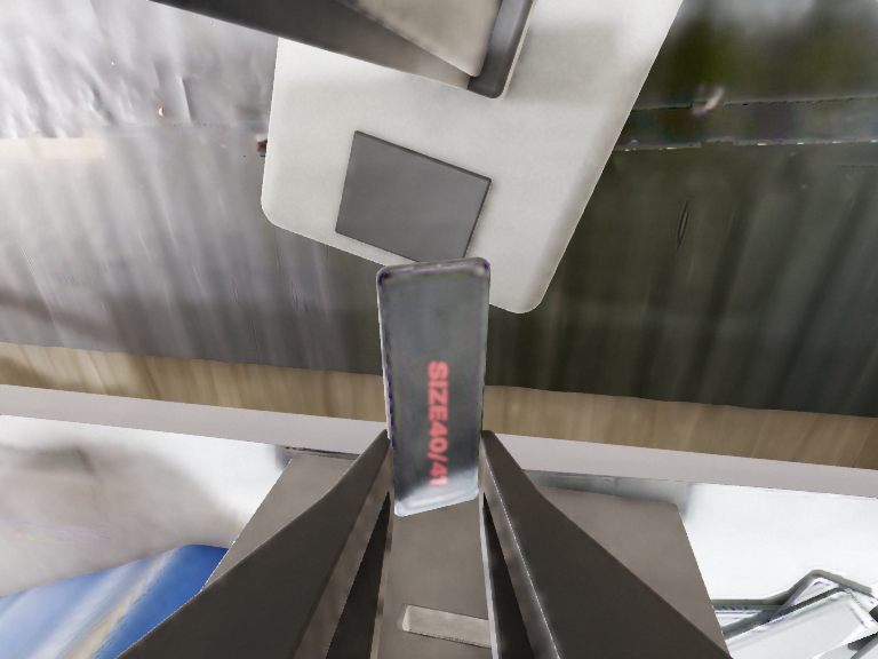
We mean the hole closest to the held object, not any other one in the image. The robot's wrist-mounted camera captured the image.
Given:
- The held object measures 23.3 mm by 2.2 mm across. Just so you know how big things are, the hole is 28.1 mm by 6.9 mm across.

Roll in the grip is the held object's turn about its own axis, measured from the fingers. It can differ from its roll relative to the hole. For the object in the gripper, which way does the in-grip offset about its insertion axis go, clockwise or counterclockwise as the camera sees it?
counterclockwise
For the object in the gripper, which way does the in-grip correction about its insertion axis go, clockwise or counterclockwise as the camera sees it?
clockwise
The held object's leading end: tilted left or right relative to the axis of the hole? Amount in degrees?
0°
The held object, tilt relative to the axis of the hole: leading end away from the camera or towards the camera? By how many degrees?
away, 1°
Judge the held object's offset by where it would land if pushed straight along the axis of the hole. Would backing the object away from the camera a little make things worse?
Yes
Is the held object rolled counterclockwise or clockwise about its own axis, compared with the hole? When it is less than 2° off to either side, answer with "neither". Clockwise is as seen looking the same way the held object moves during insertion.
counterclockwise
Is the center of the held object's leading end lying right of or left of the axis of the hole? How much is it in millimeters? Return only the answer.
left, 4.4 mm
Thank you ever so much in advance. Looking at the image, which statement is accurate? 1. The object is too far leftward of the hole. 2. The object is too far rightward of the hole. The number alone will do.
1
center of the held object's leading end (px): (437, 505)
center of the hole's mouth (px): (453, 626)
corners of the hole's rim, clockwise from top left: (407, 604), (505, 623), (504, 650), (401, 629)
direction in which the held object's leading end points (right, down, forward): [0.00, 0.88, 0.47]
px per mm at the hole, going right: 3.6
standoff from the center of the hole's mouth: 33.0 mm
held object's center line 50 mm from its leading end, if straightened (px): (434, 339)
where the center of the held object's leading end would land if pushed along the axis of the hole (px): (438, 584)
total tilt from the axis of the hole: 1°
